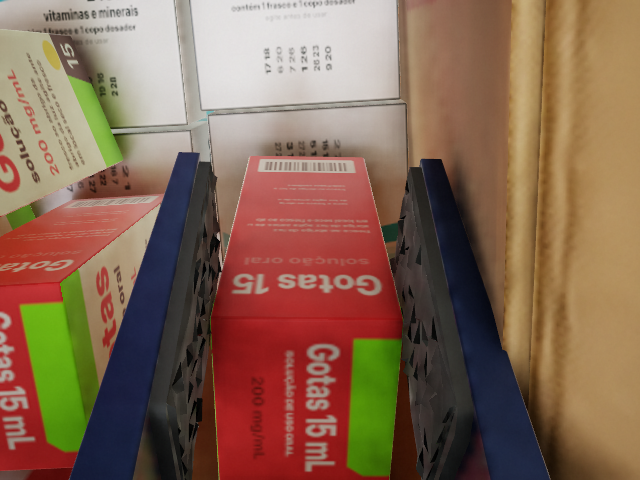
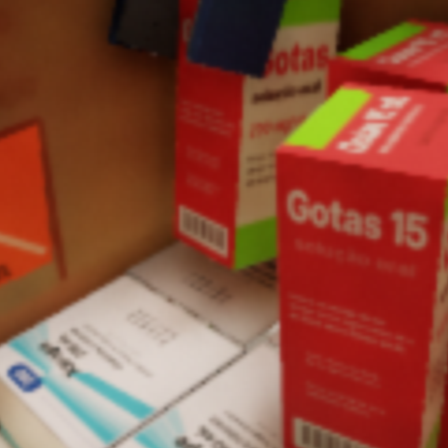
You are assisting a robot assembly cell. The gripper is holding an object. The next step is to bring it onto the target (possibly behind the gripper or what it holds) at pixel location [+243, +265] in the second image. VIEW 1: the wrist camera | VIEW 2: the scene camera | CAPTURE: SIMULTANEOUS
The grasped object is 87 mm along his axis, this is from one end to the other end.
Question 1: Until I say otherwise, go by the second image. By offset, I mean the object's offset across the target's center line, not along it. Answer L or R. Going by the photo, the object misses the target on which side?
R
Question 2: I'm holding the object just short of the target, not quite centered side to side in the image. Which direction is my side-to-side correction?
Leftward.
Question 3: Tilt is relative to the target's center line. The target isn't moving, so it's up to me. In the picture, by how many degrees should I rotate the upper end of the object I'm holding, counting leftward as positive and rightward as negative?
6°
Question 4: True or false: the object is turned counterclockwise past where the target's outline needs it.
False
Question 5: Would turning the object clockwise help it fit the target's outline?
No.
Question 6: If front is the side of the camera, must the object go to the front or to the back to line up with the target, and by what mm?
To the back, 1.4 mm.
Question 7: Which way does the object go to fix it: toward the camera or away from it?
Away from the camera, 1.4 mm.
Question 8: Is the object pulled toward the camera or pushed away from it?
pulled
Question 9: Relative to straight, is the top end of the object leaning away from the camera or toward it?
It leans 9 degrees away from the camera.
